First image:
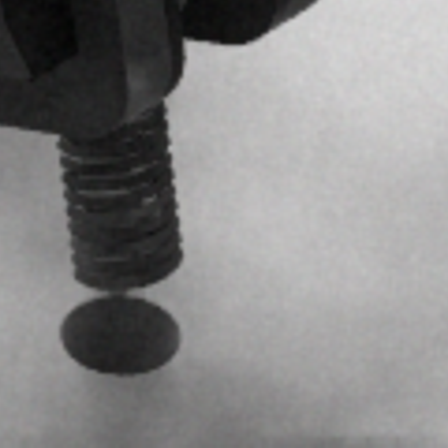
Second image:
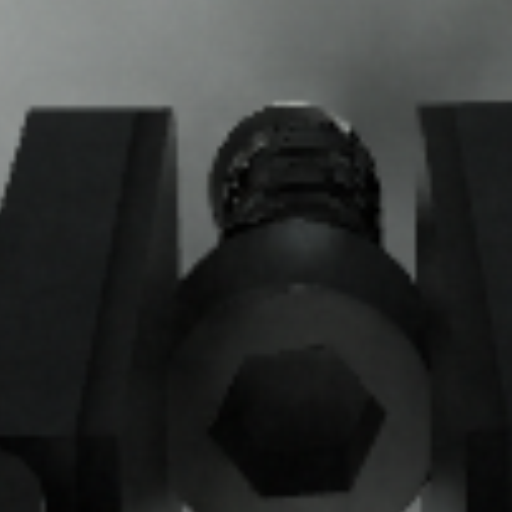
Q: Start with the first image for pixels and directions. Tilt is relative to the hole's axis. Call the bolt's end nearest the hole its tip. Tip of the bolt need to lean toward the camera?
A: No
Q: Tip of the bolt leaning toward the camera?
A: Yes
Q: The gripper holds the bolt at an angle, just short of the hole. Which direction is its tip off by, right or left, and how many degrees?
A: Right, 9.0 degrees
